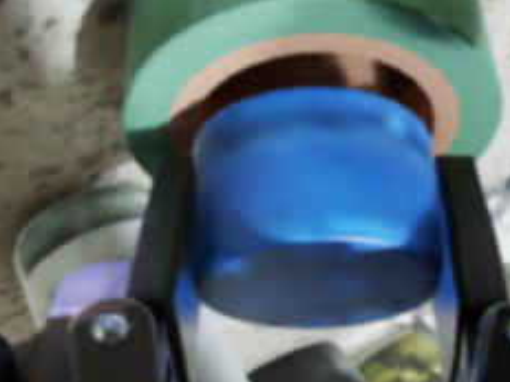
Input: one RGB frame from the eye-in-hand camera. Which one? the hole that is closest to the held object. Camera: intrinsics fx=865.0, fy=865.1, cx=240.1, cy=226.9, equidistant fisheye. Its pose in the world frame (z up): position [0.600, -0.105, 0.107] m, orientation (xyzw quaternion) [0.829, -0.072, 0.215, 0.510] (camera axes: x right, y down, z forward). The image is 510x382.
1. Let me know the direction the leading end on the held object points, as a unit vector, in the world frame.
[0.42, 0.07, -0.90]
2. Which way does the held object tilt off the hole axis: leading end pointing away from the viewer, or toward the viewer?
Toward
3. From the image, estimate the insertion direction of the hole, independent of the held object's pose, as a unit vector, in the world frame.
[0.43, -0.03, -0.90]
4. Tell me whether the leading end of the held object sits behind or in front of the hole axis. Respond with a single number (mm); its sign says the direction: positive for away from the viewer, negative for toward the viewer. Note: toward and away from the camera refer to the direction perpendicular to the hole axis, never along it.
0
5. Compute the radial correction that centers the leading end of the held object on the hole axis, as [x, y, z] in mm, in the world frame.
[0.5, 0.5, 0.2]
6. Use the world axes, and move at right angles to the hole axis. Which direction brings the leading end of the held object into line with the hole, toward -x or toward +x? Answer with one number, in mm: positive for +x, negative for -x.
0
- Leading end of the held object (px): (311, 148)
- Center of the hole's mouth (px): (314, 132)
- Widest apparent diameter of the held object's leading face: 236 px
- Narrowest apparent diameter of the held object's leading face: 117 px
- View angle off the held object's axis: 61°
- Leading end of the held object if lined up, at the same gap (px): (315, 147)
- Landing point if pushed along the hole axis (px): (310, 133)
